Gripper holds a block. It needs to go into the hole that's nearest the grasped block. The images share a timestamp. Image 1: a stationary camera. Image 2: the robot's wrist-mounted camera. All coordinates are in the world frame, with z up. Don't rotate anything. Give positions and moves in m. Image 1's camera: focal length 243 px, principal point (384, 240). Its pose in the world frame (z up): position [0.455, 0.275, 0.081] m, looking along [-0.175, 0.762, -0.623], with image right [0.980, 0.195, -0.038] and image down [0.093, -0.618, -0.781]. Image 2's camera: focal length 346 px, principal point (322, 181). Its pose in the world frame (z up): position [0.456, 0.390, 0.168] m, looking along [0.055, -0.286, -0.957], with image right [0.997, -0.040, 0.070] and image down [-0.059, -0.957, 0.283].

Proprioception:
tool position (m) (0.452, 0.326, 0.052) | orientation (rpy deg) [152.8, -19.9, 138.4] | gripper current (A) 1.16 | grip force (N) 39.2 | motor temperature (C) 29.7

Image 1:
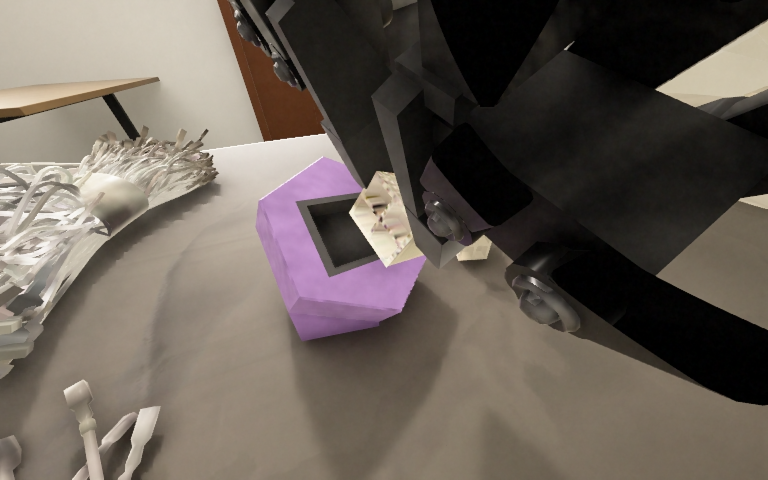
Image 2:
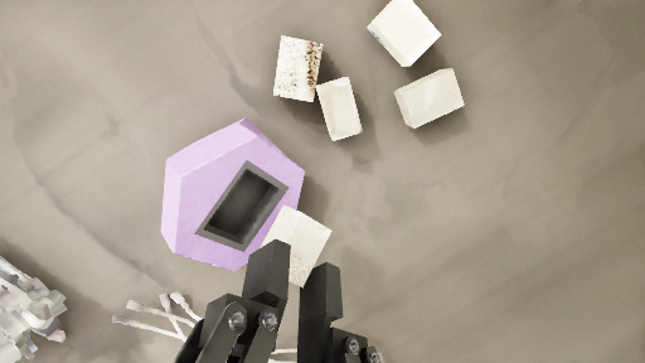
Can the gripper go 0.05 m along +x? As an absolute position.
(0.502, 0.326, 0.052)
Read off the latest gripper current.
1.16 A
